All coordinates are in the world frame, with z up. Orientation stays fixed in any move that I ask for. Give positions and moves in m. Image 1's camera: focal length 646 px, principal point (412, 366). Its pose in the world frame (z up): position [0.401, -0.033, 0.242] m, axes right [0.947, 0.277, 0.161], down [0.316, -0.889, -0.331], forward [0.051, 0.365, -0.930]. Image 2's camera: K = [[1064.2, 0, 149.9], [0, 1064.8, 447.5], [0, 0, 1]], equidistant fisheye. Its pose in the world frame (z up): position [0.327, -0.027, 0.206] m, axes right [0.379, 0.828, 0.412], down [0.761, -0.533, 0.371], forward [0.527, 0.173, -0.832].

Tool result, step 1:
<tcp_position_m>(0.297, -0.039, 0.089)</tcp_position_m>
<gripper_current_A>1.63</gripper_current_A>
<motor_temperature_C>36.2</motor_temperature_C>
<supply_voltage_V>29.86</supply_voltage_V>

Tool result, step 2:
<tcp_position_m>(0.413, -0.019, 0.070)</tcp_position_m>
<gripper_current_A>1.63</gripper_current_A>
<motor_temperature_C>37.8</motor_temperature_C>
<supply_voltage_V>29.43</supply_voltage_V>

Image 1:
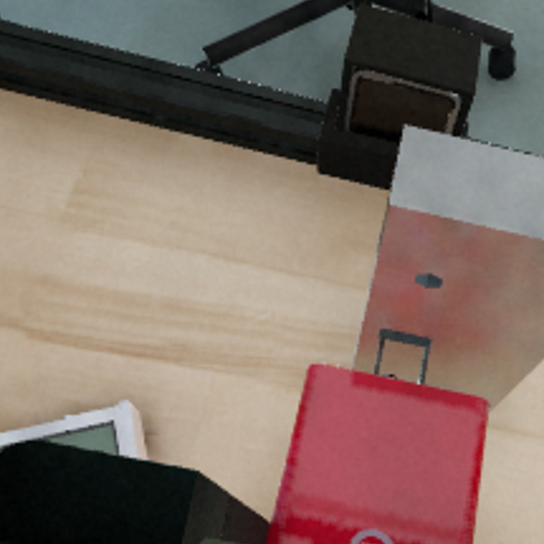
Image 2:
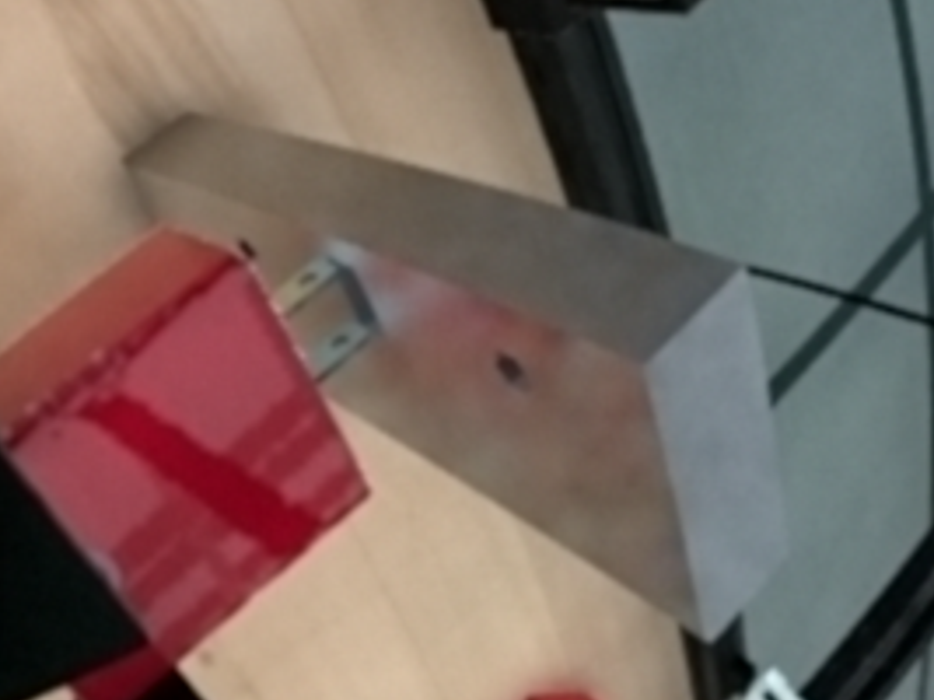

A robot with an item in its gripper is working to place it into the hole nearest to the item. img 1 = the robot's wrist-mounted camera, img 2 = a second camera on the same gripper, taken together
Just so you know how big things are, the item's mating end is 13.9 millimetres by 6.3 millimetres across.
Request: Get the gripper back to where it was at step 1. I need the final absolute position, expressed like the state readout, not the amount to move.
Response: (0.297, -0.039, 0.089)
